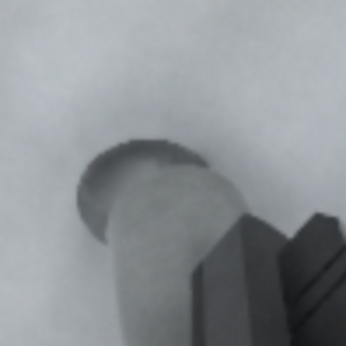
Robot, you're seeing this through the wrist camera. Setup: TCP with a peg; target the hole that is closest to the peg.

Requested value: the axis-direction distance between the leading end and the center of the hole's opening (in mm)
12.8 mm

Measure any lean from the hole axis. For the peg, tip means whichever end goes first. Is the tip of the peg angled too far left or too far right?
Too far left

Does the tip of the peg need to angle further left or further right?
Further right

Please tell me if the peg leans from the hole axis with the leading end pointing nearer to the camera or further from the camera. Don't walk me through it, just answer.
Further

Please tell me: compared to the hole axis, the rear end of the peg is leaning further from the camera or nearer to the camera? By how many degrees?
Nearer, 7.7°

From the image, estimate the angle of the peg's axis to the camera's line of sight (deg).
29.4°

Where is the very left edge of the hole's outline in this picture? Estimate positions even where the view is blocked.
[77, 201]

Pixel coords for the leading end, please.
[178, 228]

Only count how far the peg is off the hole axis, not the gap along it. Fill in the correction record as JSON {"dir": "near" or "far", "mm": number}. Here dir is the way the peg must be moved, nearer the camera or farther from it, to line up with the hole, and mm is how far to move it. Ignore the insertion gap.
{"dir": "far", "mm": 5.3}

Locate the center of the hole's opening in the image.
[149, 201]

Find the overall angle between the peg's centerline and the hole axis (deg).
9.6°
